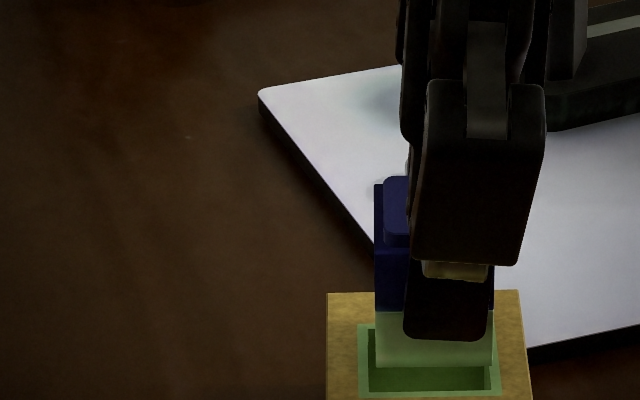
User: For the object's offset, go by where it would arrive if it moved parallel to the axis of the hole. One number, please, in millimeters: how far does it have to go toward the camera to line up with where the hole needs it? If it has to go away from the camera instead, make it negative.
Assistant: +2.8 mm
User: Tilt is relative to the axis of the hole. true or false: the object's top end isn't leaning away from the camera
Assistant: true
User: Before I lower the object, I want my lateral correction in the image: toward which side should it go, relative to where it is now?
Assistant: The left.
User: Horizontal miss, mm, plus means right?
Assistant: 1.4 mm
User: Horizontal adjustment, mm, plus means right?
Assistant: -1.4 mm
